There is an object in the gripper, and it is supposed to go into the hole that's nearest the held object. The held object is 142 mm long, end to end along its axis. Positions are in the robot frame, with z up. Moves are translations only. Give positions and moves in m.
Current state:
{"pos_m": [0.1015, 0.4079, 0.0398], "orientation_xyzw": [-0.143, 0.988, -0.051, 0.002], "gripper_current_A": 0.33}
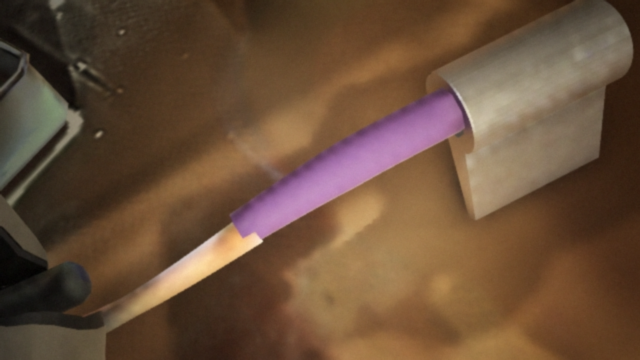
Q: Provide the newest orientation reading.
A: [-0.143, 0.988, -0.051, 0.002]
